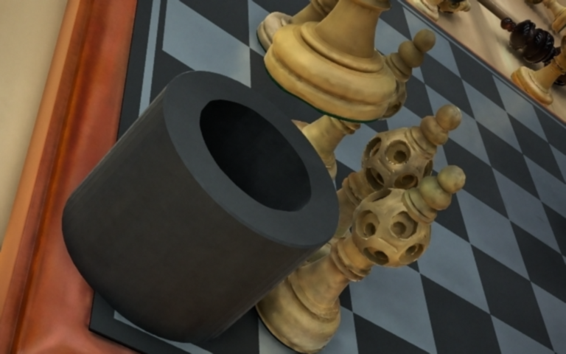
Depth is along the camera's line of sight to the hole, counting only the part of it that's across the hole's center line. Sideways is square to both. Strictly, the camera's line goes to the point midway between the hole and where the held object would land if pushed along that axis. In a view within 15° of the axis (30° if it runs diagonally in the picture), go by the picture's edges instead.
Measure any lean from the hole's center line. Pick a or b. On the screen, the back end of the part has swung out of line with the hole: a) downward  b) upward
b
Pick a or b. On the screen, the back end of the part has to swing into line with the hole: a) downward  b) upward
a
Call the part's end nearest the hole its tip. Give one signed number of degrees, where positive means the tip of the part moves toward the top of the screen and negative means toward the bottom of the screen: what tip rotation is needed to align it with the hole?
19
